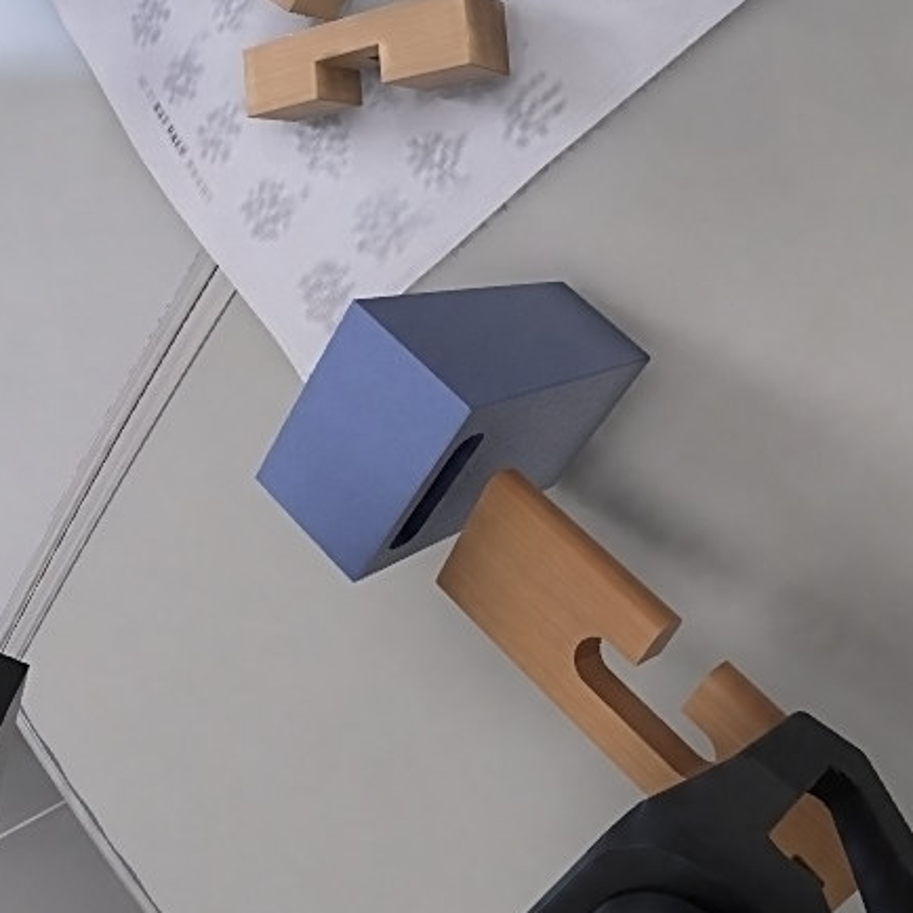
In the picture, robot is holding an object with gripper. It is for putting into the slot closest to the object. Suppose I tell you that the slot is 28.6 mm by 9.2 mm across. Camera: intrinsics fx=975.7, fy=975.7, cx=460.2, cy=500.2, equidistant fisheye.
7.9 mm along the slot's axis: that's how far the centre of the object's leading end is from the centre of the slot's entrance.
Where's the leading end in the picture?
(476, 528)

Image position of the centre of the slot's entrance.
(435, 493)

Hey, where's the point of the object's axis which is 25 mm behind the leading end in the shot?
(569, 618)

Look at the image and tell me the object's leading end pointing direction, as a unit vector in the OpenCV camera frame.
[-0.64, -0.61, 0.46]

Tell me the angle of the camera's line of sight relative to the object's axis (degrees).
65°

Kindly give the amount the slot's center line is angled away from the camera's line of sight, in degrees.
74°

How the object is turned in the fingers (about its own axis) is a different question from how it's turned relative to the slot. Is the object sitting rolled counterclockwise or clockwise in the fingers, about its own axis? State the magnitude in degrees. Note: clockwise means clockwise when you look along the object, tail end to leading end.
counterclockwise, 1°

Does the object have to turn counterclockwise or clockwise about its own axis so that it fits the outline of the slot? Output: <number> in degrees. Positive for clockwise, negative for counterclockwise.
0

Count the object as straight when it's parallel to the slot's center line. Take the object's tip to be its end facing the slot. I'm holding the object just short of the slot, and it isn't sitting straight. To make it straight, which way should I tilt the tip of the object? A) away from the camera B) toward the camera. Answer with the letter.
B

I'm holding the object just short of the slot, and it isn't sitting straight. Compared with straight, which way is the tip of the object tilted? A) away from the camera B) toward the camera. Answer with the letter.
A

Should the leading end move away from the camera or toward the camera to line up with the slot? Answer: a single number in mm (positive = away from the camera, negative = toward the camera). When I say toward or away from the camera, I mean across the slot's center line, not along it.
-8.2
